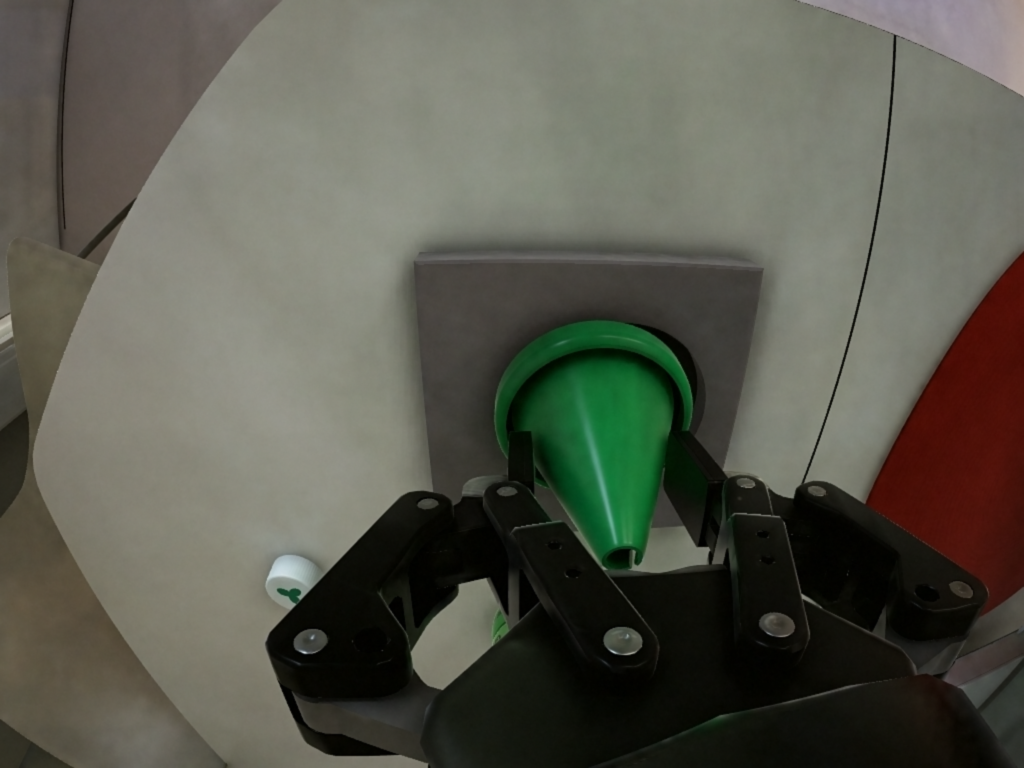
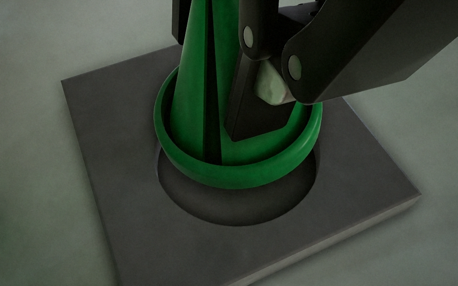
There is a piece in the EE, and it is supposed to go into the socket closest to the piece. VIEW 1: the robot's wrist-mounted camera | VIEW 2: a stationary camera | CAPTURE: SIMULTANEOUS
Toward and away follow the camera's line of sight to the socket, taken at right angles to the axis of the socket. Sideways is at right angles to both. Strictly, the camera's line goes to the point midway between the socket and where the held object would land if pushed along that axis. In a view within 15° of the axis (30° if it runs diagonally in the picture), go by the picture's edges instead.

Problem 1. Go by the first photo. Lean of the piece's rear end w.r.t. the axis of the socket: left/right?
Left

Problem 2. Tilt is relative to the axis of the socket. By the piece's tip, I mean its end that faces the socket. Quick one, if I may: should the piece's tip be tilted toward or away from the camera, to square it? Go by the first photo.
Away

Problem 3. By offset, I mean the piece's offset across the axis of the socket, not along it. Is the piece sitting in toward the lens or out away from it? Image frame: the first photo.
in

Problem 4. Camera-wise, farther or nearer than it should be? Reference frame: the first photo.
Nearer

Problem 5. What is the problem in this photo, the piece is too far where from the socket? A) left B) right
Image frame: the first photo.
A
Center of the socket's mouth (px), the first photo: [616, 411]
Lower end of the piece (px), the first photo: [592, 407]
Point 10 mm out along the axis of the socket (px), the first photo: [621, 425]
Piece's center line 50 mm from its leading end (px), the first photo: [613, 509]
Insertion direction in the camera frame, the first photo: [-0.01, -0.46, 0.89]
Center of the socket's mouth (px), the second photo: [236, 147]
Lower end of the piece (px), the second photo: [238, 115]
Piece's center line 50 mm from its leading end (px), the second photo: [223, 26]
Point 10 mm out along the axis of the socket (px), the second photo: [236, 134]
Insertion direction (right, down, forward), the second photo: [0.01, 0.56, 0.83]
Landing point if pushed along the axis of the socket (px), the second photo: [237, 125]
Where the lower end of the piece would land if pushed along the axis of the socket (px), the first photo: [590, 398]
